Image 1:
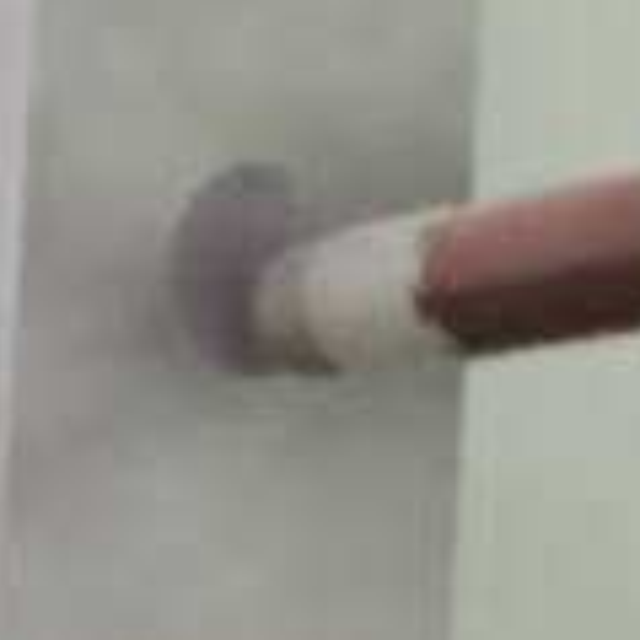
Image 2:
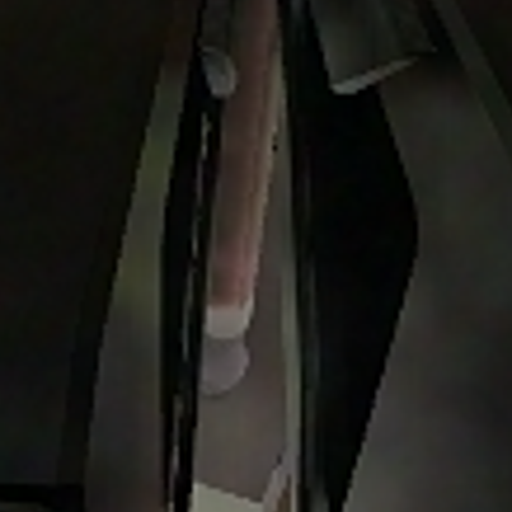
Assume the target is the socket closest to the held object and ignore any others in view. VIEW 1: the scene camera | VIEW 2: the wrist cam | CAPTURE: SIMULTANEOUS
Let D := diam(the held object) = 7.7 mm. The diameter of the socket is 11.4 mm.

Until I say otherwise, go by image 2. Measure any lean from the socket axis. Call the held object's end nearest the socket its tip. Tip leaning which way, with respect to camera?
Away from the camera.
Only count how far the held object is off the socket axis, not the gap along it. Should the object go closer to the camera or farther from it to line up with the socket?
Closer
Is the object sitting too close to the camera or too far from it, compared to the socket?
Too far
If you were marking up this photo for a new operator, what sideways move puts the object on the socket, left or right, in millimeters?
Left, 2 mm
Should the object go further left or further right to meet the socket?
left
